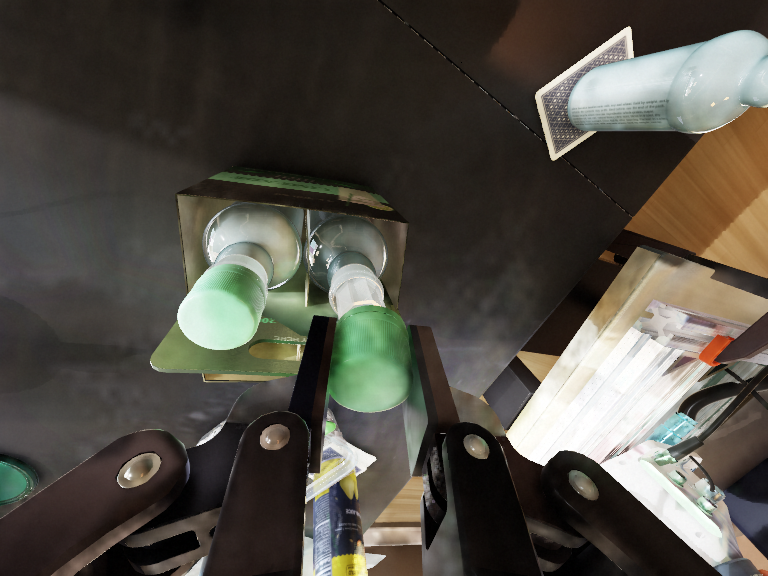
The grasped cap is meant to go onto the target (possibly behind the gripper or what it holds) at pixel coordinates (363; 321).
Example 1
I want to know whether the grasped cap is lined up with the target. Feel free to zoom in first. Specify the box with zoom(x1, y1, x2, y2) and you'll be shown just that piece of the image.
zoom(280, 250, 460, 430)
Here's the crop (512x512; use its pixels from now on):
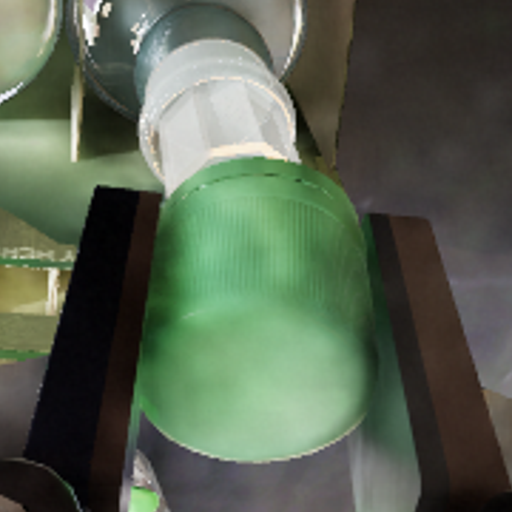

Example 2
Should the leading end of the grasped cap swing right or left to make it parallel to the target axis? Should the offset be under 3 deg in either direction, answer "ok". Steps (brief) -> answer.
Leading end at (258, 237)
20 mm back along its center line: (257, 370)
If it were straight, that would be at (292, 356)
The difference has a component of 37.5 px left
At about 9.93 px/mm, that's 37.5 / 9.93 = 3.8 mm
Its back end leans asin(3.8 / 20) = 11° that way, so its leading end points right
Answer: left

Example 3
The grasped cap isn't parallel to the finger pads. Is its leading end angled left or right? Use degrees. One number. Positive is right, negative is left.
0

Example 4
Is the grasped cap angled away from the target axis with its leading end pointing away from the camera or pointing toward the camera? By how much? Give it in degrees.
toward, 3 deg

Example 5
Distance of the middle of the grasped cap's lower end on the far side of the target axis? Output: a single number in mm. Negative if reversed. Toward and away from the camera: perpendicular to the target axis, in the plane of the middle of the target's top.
-4.7

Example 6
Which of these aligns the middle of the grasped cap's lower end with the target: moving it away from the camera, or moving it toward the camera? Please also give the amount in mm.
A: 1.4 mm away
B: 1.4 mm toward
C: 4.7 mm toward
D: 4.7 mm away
D

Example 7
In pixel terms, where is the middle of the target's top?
(238, 203)

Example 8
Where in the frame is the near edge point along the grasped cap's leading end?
(236, 156)

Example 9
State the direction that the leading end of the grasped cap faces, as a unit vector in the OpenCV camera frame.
[-0.03, -0.54, 0.84]

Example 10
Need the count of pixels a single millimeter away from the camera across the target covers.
5.8

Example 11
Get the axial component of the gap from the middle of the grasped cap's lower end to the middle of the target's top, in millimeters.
14.4 mm

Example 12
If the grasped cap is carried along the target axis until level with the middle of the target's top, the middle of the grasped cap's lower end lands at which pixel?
(240, 174)

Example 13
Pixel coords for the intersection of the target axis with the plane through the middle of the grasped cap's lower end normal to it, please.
(255, 269)
